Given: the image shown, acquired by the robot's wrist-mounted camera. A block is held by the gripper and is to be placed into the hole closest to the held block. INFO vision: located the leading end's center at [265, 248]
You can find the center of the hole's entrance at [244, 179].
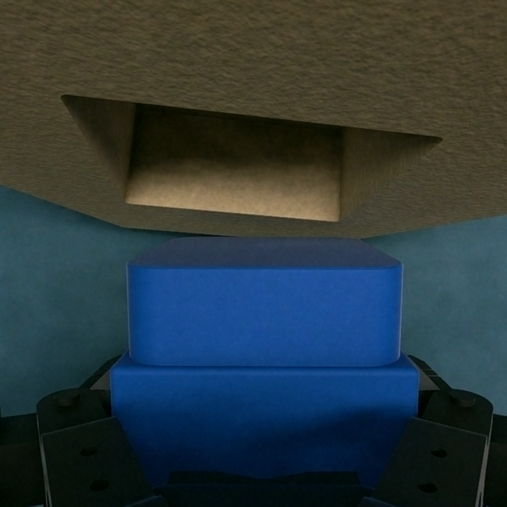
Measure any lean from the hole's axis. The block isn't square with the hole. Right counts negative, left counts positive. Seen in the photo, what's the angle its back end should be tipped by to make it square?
4°

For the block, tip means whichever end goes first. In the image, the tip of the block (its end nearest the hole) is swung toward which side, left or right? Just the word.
left

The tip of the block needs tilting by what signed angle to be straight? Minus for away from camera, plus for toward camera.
-18°

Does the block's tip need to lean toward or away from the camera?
It needs to lean away from the camera.

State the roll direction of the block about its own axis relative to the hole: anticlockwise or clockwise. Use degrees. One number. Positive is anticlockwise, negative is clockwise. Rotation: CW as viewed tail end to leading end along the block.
8

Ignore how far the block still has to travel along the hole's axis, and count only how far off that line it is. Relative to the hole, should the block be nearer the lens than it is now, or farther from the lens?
Nearer
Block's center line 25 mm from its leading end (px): [264, 340]
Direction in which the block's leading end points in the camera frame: [0.00, -0.99, -0.12]
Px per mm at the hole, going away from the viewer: 1.4
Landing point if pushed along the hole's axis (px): [267, 197]
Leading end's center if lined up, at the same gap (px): [240, 235]
